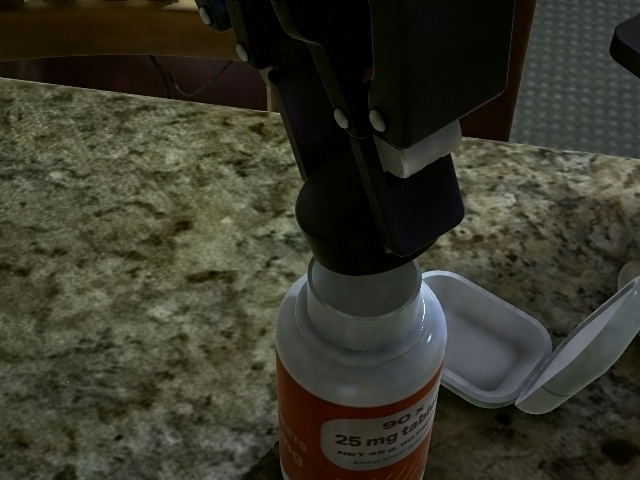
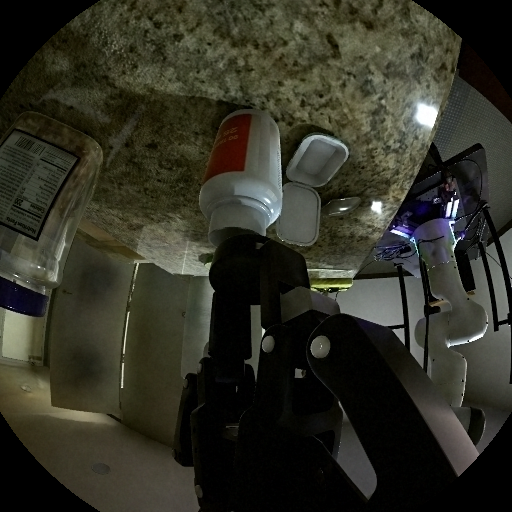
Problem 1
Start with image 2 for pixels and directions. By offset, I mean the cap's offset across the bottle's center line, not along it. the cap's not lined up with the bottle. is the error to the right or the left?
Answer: to the right
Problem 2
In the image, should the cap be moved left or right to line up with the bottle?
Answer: Left
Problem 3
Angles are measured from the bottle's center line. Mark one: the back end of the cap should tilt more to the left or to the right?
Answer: right
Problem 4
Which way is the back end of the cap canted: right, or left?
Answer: It's canted left.
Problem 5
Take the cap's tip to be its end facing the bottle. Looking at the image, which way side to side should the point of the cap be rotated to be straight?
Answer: Left
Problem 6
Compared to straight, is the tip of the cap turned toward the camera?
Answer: No
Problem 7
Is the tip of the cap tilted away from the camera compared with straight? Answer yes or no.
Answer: yes
